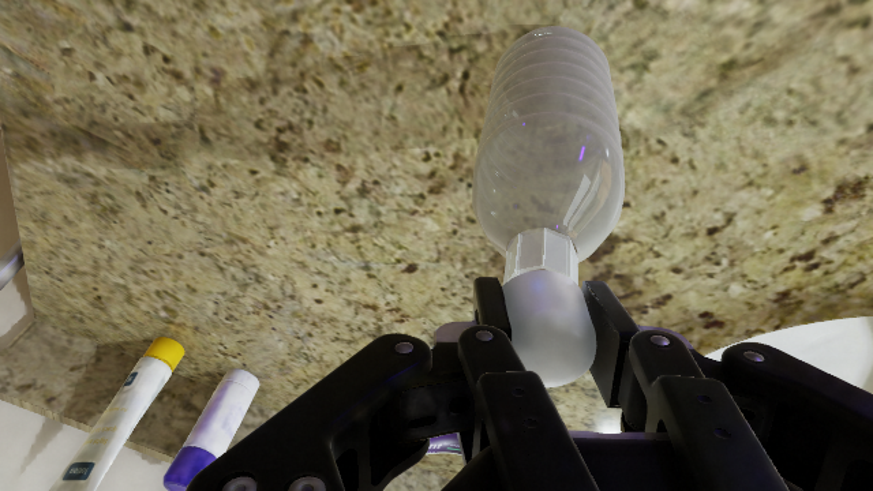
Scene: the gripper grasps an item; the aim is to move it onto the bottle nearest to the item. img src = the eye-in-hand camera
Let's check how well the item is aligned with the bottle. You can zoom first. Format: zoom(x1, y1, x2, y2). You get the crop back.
zoom(430, 260, 610, 440)
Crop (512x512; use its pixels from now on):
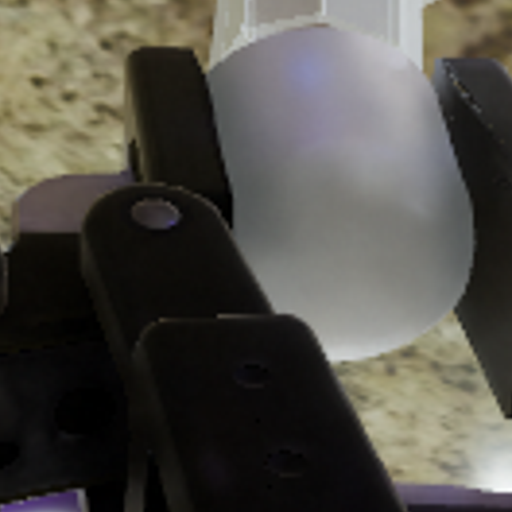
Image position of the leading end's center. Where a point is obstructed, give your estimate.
(308, 134)
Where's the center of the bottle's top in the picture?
(313, 91)
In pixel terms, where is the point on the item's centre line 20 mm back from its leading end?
(338, 261)
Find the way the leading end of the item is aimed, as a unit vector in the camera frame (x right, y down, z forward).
[0.01, -0.52, 0.85]
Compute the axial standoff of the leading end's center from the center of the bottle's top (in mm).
4.8 mm
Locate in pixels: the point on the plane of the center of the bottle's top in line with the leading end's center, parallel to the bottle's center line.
(310, 102)
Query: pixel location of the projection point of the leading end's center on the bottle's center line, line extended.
(311, 122)
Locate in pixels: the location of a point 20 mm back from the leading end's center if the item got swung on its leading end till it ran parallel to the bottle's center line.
(298, 281)
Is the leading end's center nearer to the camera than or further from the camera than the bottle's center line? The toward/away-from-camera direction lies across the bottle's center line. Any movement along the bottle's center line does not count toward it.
Further
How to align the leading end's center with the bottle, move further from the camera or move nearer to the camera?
Nearer
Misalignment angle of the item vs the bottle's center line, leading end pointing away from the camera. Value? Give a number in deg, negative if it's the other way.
+9
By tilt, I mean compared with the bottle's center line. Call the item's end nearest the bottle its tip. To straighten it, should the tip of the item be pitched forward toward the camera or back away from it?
The tip should be pitched forward toward the camera.
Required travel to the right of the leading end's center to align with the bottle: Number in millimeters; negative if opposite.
+0.3
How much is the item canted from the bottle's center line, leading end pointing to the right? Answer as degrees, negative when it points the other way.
-11
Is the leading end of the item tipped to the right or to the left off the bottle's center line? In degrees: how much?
Left, 11 deg
